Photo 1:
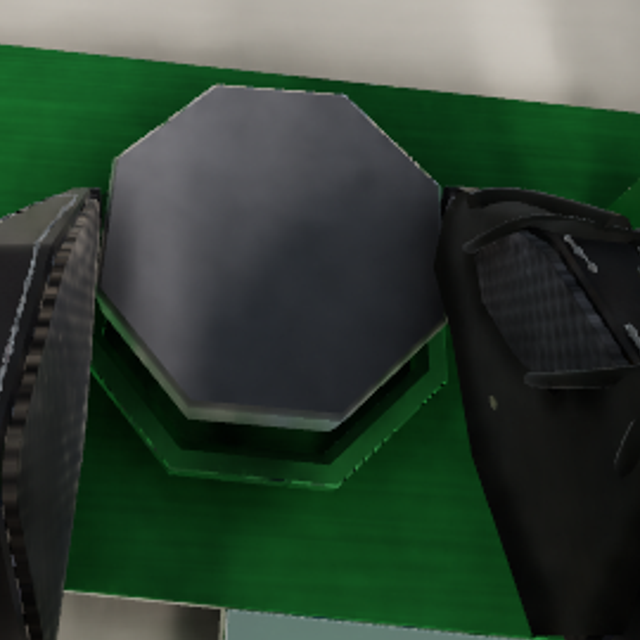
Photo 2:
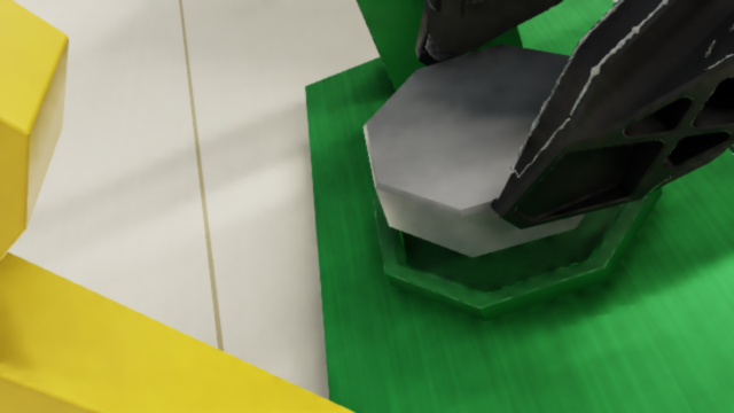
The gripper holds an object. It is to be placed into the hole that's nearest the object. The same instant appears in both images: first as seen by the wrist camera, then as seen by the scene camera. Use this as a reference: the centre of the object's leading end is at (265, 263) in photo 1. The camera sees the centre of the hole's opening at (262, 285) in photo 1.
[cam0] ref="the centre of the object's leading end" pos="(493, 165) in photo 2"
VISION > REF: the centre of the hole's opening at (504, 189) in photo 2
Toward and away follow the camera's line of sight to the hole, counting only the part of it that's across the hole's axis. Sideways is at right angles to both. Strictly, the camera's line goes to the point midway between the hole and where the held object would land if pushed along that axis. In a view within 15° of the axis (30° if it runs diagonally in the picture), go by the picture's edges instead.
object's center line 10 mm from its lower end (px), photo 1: (272, 239)
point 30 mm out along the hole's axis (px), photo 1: (295, 194)
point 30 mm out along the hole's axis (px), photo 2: (463, 69)
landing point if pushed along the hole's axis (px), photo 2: (502, 192)
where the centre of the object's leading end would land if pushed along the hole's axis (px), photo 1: (259, 281)

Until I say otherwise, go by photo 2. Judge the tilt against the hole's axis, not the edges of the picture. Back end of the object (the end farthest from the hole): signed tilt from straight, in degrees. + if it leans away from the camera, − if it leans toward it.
-2°

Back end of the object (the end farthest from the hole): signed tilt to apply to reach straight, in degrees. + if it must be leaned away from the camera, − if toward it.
2°

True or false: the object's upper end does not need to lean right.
true
